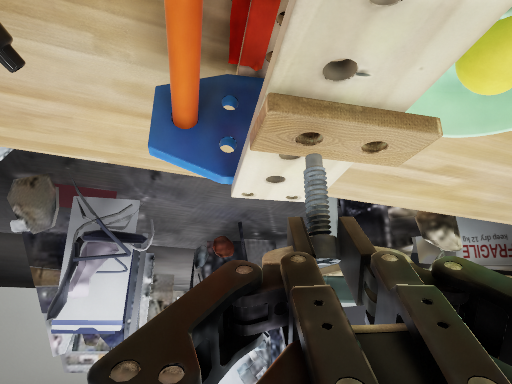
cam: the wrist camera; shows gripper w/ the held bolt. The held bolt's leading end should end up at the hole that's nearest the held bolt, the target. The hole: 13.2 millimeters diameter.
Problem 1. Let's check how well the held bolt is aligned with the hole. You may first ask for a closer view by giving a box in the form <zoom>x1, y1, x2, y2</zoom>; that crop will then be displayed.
<zoom>240, 110, 370, 240</zoom>
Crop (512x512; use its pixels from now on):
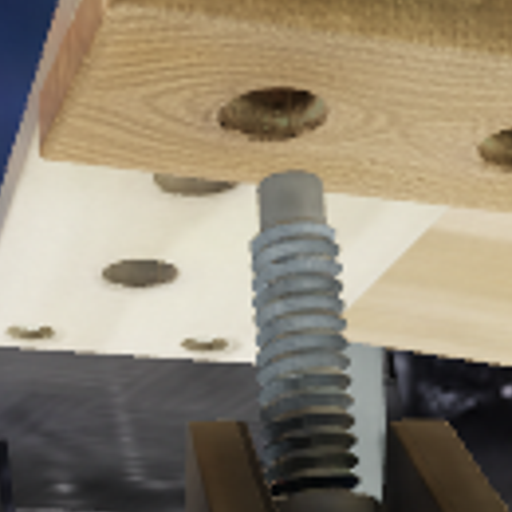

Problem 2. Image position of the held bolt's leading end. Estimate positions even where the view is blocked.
(289, 183)

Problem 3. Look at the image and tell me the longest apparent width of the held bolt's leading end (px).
68 px

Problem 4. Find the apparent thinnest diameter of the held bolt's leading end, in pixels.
29 px

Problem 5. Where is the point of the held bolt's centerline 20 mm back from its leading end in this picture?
(300, 332)

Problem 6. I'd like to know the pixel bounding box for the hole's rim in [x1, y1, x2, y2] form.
[220, 89, 325, 139]

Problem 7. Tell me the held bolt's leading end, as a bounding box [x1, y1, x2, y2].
[256, 168, 323, 197]

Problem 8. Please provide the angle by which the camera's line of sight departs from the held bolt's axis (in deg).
64°

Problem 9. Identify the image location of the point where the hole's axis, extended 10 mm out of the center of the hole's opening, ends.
(276, 186)

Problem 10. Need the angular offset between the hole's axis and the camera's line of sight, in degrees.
62°

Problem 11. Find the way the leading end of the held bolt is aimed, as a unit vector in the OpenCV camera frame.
[-0.01, -0.94, 0.35]

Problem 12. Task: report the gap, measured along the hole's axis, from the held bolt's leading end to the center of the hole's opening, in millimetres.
9.0 mm

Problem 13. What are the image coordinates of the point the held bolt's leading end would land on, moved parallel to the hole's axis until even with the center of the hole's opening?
(286, 119)

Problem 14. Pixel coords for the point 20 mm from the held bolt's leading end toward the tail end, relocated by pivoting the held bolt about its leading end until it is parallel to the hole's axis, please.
(296, 332)
